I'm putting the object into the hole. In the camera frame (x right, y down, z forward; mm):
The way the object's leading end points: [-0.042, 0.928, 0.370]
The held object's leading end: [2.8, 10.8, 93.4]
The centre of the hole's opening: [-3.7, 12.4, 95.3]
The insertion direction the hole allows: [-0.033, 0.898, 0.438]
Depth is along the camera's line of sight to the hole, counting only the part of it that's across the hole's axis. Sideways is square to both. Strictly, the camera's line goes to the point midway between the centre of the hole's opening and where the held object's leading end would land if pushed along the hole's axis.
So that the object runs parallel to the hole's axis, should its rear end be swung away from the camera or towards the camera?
Towards
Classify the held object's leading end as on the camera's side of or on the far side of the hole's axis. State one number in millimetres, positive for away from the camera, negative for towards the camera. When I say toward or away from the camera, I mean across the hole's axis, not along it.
-0.9
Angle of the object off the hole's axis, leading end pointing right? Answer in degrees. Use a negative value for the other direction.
0
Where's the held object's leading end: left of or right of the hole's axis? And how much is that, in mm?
Right, 6.4 mm
